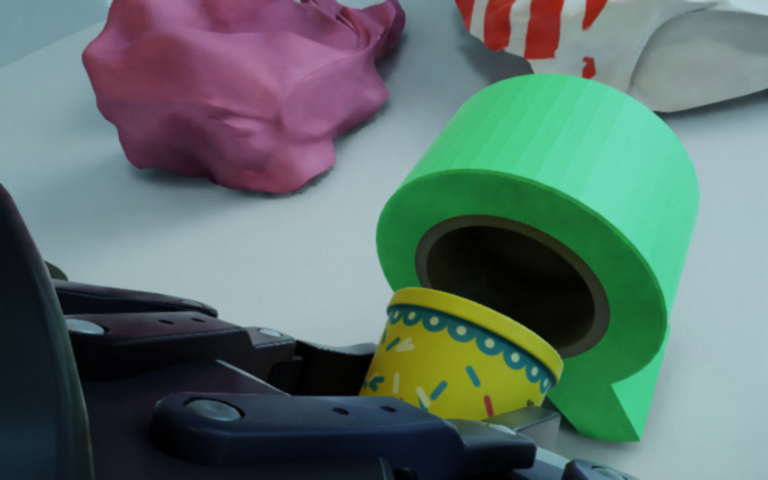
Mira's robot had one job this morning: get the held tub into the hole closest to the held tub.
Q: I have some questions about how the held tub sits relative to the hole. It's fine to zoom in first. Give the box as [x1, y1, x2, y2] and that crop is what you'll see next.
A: [360, 130, 710, 480]
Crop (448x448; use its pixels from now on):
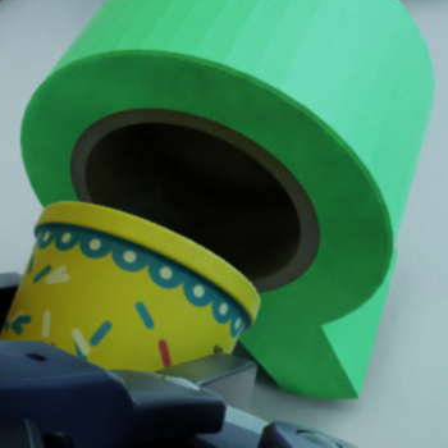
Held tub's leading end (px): [147, 258]
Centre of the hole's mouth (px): [186, 208]
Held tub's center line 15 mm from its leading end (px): [118, 326]
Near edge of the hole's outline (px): [222, 138]
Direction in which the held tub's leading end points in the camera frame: [0.43, -0.84, 0.34]
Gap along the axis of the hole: 16.9 mm
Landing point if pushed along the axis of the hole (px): [177, 200]
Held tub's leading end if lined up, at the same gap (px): [156, 266]
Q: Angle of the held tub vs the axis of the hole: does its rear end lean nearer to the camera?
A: No
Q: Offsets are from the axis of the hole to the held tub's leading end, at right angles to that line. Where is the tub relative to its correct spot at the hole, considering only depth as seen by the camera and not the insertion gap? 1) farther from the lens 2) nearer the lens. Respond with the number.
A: 2
